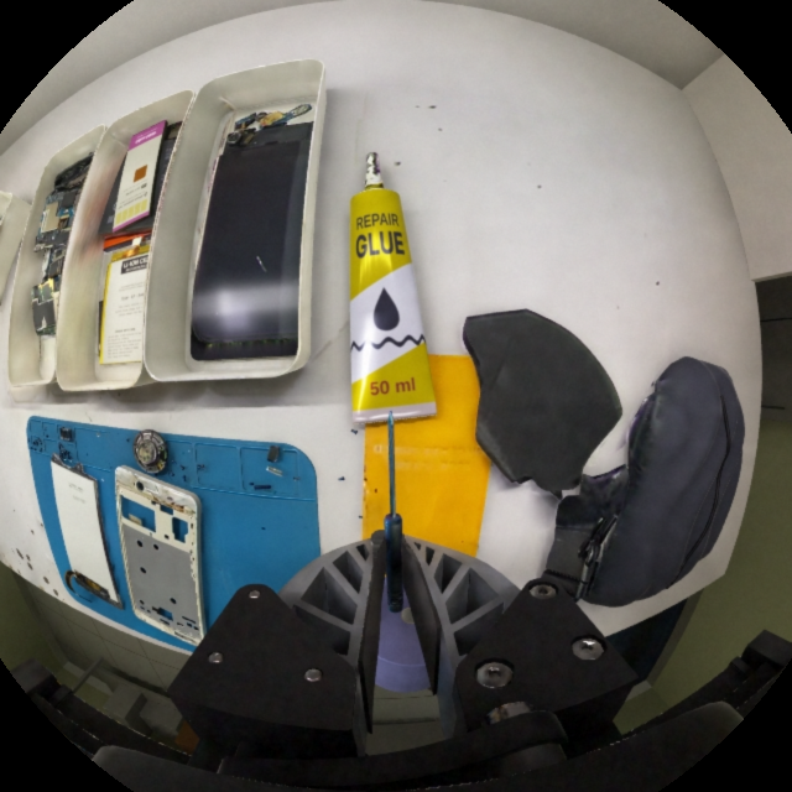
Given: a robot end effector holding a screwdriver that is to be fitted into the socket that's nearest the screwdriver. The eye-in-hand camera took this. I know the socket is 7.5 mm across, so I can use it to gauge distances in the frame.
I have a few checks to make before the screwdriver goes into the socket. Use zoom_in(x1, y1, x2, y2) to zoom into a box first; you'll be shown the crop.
zoom_in(320, 510, 450, 640)
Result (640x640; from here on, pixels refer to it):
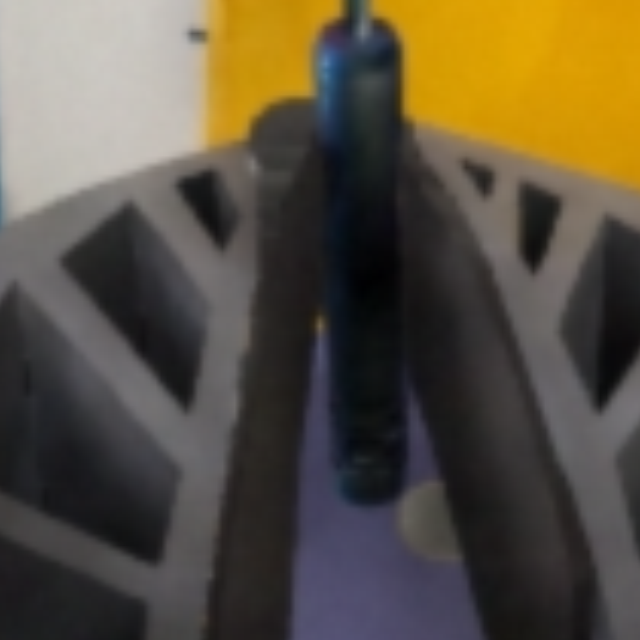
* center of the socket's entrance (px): (445, 520)
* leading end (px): (369, 485)
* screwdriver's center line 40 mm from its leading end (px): (359, 93)
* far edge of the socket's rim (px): (450, 485)
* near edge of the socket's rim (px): (441, 555)
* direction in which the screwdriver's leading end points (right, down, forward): [0.02, 0.98, 0.17]
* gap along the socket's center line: 8.5 mm
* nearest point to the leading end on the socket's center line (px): (454, 469)
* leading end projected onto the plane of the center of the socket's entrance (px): (364, 535)
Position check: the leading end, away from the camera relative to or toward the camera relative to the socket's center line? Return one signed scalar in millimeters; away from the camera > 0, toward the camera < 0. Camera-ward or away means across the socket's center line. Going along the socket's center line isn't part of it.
-2.6
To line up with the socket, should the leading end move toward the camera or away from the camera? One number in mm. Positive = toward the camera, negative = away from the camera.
-2.6
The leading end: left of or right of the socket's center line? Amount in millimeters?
left, 6.6 mm
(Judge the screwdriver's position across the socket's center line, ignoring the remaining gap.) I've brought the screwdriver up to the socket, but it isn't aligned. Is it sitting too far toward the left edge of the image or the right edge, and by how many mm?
The left edge, 6.6 mm
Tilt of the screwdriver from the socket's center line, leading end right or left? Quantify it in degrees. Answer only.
right, 5°
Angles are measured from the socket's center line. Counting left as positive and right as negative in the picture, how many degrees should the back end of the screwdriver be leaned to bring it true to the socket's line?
-5°
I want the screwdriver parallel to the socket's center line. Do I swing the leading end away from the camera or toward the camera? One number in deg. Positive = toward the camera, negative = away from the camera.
-10
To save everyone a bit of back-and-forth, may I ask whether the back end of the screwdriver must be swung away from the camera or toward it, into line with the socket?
Toward
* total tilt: 11°
